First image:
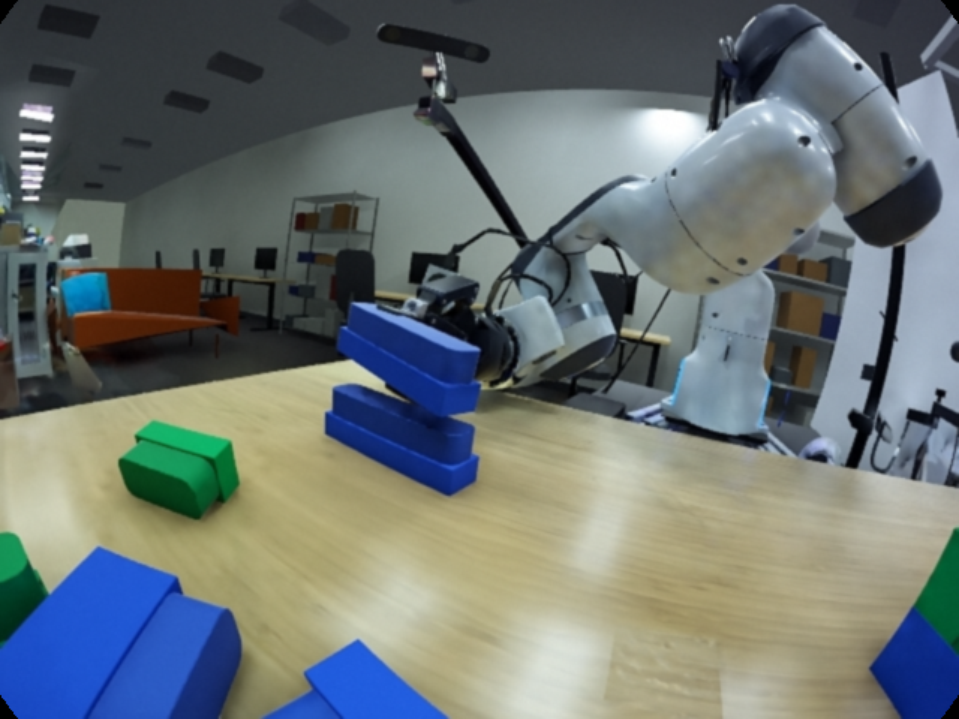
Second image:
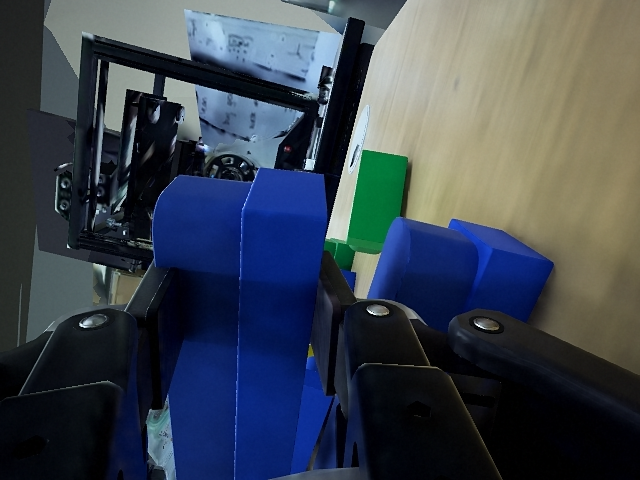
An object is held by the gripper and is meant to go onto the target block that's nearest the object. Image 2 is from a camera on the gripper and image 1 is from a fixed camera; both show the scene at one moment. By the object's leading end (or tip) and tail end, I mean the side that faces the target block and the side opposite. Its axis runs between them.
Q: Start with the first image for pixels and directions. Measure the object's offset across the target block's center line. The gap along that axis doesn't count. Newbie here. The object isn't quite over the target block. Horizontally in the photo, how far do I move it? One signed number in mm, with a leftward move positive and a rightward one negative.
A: -1 mm
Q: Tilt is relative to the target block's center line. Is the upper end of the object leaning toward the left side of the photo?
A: No
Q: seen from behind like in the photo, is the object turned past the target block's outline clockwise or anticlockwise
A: clockwise
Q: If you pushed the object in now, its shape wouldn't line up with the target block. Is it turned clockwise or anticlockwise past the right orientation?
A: It's turned clockwise past it.
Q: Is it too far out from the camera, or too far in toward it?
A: Too far out from the camera, 7 mm.
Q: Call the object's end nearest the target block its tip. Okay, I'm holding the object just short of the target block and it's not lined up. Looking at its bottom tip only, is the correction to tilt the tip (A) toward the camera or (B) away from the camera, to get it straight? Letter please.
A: A
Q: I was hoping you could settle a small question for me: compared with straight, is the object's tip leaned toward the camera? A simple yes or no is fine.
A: No
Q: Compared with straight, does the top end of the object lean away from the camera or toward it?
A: toward
